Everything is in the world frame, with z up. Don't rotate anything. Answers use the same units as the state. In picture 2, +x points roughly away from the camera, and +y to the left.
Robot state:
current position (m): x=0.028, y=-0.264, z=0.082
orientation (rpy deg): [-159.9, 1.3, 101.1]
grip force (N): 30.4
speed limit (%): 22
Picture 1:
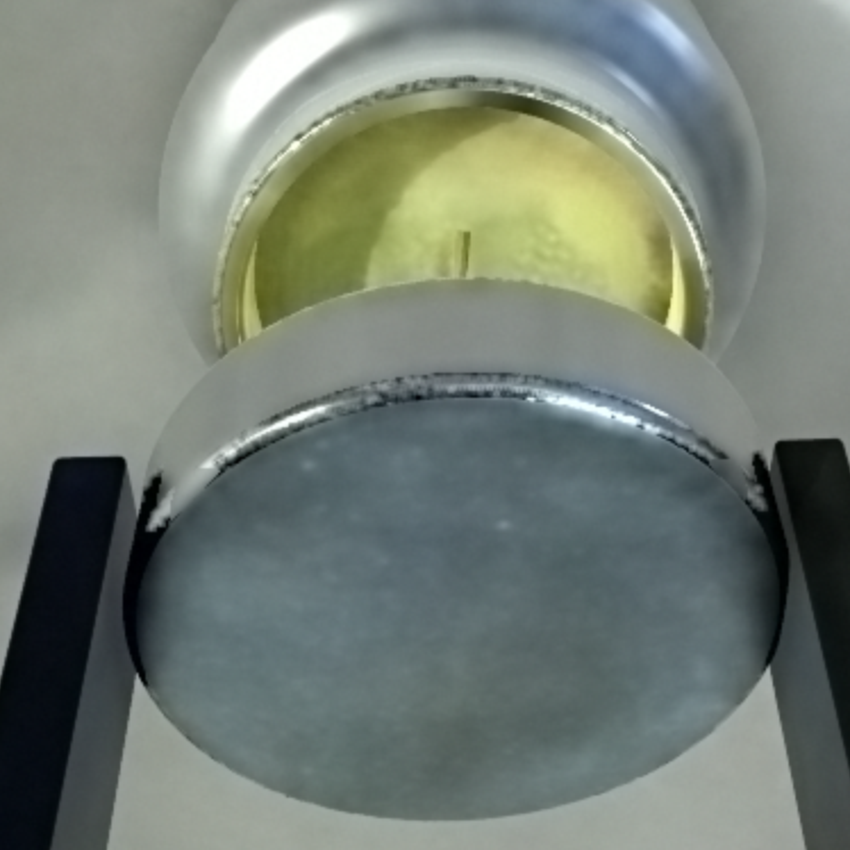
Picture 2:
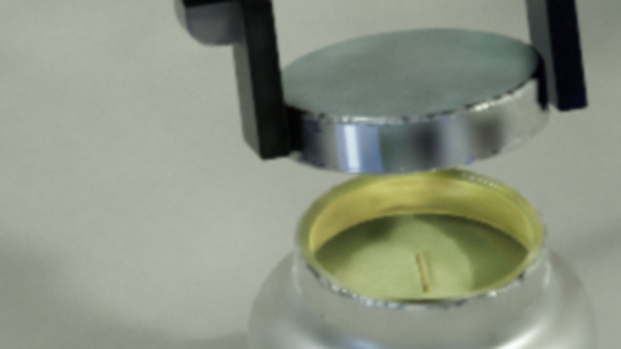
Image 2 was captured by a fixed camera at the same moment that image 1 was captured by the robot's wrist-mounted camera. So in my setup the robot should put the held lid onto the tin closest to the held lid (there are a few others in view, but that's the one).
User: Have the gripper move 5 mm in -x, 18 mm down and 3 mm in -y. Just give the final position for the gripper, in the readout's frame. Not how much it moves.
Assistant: x=0.023, y=-0.267, z=0.064
